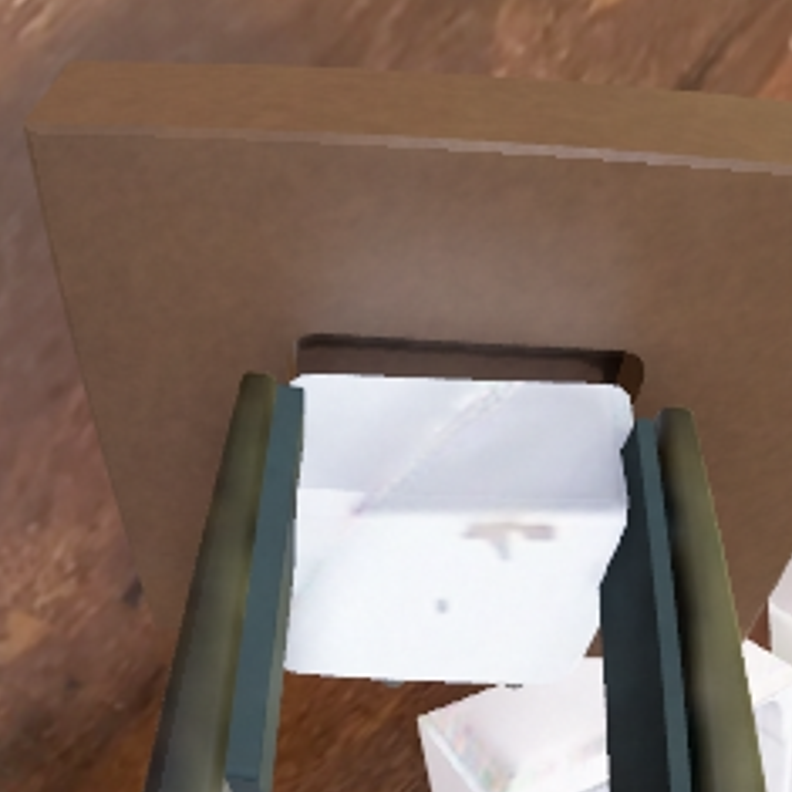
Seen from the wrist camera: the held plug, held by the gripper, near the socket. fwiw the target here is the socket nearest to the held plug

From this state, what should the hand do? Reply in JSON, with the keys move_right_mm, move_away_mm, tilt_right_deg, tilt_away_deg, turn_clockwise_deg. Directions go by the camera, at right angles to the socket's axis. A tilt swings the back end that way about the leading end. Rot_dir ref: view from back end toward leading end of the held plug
{"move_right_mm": 0.6, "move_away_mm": -0.4, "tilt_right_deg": 0, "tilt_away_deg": -1, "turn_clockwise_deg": 1}

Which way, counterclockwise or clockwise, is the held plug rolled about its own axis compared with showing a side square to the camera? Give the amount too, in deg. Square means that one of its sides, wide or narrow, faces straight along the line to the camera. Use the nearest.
Clockwise, 1°

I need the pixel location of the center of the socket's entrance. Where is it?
(448, 461)

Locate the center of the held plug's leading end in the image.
(443, 478)

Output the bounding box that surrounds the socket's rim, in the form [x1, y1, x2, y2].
[268, 329, 648, 561]

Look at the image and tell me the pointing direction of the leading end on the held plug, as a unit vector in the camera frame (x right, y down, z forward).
[0.06, -0.61, 0.79]

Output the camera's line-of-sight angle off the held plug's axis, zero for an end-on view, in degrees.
51°

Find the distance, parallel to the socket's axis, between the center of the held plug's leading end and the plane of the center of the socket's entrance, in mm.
2.8 mm

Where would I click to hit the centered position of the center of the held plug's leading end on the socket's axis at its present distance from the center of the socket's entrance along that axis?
(447, 476)

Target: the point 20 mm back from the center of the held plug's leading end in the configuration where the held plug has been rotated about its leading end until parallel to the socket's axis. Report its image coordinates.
(438, 596)

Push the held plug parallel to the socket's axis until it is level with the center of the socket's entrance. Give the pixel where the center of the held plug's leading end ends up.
(443, 463)
